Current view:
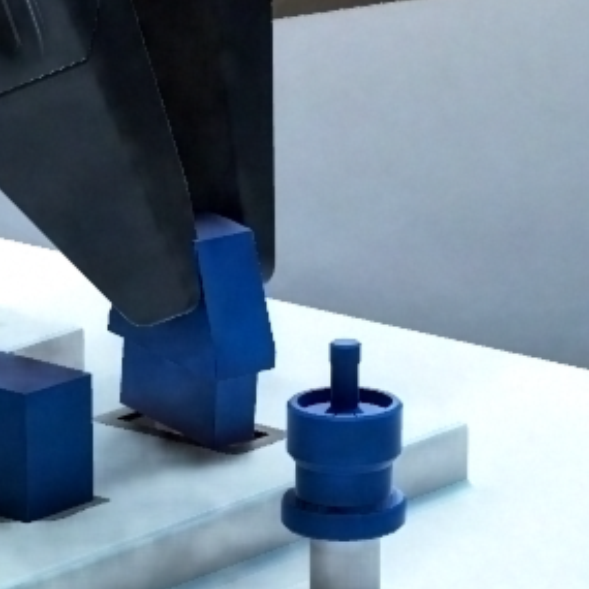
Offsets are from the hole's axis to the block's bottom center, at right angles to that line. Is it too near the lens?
Yes

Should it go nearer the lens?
No

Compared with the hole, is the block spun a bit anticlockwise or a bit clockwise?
clockwise

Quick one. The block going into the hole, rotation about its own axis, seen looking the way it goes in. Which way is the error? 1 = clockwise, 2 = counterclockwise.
1

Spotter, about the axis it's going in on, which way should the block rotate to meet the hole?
Counterclockwise

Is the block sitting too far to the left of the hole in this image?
Yes

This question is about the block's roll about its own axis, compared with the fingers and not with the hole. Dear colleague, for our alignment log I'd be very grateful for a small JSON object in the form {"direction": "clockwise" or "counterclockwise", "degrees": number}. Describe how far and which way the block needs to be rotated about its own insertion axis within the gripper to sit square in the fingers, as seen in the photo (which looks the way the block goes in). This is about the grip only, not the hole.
{"direction": "counterclockwise", "degrees": 11}

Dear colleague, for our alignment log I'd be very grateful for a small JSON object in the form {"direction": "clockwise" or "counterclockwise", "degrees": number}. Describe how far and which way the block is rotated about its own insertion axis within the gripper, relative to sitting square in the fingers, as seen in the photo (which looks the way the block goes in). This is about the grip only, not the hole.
{"direction": "clockwise", "degrees": 11}

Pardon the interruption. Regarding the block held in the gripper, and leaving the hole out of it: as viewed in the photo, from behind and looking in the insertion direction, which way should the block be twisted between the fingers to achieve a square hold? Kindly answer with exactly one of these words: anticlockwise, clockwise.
anticlockwise

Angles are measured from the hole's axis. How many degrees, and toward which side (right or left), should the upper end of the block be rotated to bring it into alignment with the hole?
3° to the left

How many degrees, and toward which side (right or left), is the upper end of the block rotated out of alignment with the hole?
3° to the right

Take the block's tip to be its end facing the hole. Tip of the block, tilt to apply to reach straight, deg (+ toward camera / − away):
4°

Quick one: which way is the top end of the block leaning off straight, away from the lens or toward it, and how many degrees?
Toward the lens, 4°
